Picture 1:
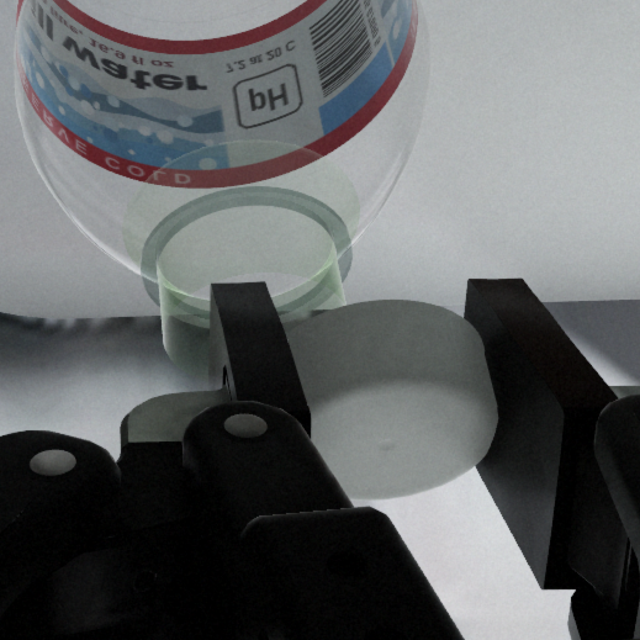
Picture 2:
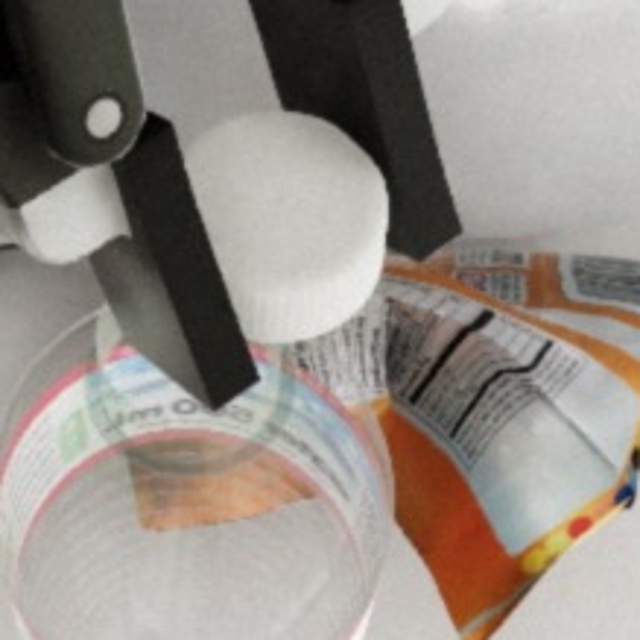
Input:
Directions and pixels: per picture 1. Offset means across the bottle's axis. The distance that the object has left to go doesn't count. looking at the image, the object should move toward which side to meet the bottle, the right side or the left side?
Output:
the left side
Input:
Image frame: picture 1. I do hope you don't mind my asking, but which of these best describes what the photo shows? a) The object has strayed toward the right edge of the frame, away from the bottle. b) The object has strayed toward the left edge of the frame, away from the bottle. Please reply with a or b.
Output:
a
